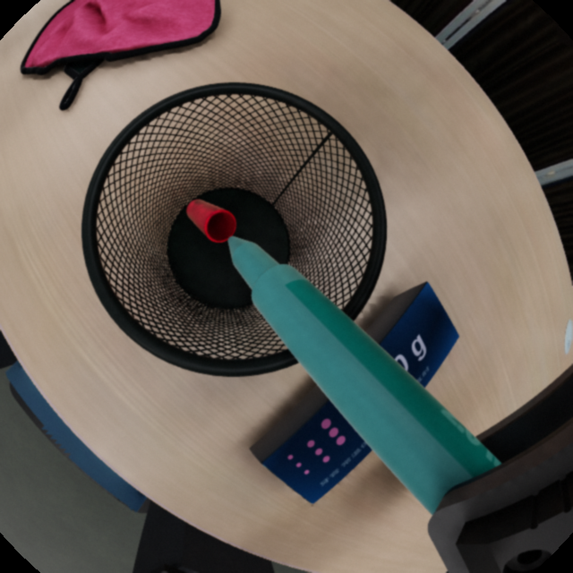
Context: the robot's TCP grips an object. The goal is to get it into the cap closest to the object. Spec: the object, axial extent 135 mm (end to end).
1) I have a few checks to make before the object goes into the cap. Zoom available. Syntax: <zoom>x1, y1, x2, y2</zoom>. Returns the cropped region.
<zoom>170, 180, 280, 290</zoom>
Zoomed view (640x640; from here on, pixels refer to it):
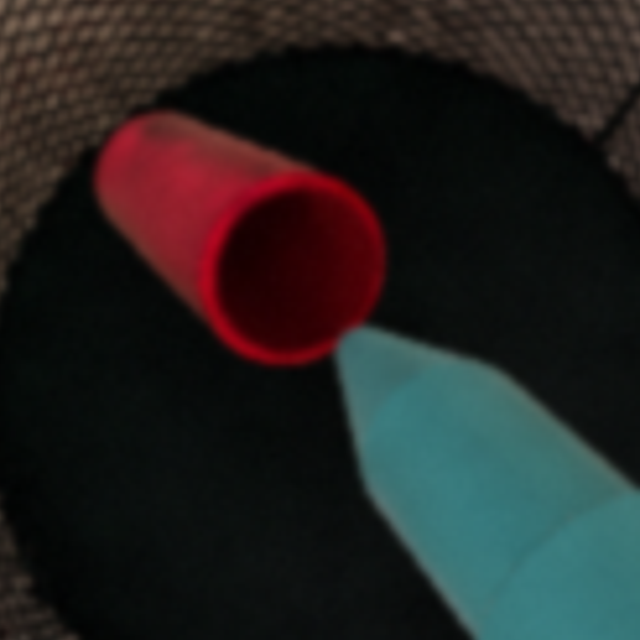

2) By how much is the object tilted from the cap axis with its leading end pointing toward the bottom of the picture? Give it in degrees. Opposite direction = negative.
-6

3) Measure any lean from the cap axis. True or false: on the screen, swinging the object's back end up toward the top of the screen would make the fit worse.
False

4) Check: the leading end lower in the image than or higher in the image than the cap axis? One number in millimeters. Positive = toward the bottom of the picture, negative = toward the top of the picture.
-1.8
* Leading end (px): (355, 345)
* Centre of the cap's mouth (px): (296, 271)
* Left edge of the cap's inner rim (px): (216, 290)
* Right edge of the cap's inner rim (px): (373, 254)
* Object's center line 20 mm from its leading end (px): (482, 483)
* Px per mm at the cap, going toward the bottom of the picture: 11.5
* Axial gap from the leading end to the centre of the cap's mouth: 23.7 mm
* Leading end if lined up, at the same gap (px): (416, 355)
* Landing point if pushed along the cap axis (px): (243, 262)
